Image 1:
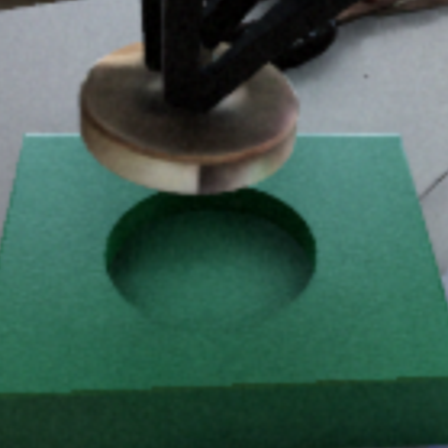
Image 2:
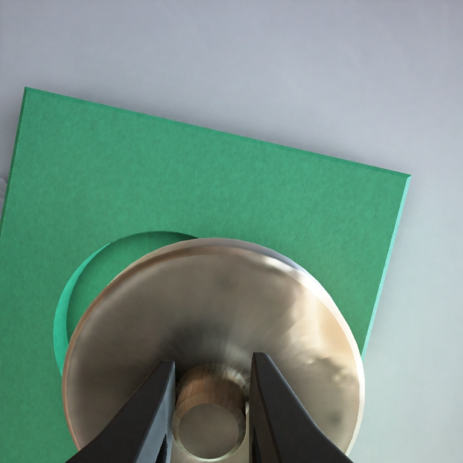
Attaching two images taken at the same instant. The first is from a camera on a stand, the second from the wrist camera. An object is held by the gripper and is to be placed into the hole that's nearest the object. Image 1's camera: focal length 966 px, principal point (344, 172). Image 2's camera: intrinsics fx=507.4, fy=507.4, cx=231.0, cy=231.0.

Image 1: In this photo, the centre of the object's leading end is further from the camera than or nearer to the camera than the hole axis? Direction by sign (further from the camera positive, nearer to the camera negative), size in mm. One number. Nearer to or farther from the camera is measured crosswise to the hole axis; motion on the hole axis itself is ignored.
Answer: +17.7

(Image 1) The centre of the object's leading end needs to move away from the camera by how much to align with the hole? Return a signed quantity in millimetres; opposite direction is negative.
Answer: -17.7

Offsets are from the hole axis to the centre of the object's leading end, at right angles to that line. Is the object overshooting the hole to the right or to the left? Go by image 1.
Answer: left

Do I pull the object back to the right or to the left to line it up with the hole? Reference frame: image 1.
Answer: right

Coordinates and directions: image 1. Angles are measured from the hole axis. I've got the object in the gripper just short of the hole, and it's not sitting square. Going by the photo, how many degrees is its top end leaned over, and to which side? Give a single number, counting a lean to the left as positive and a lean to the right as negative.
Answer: -3.5°

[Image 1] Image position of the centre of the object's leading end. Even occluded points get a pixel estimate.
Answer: (189, 128)

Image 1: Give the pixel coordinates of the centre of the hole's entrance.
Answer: (212, 249)

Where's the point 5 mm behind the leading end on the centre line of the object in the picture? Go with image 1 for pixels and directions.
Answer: (190, 115)

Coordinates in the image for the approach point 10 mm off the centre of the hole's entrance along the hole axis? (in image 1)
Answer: (212, 227)

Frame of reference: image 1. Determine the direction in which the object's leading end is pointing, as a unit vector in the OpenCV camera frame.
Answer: [-0.15, 0.78, 0.61]

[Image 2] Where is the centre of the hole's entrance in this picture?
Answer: (161, 338)

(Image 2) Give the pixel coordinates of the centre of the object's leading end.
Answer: (215, 371)

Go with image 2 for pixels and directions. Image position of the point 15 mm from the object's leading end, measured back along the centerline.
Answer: (211, 400)

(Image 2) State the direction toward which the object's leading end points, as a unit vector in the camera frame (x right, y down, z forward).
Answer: [0.02, -0.16, 0.99]

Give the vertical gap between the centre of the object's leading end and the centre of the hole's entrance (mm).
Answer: 37.0

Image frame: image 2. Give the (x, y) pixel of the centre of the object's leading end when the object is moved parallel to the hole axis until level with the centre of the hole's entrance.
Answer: (219, 329)

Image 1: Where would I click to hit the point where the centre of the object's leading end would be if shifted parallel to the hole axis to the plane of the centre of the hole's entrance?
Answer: (190, 214)
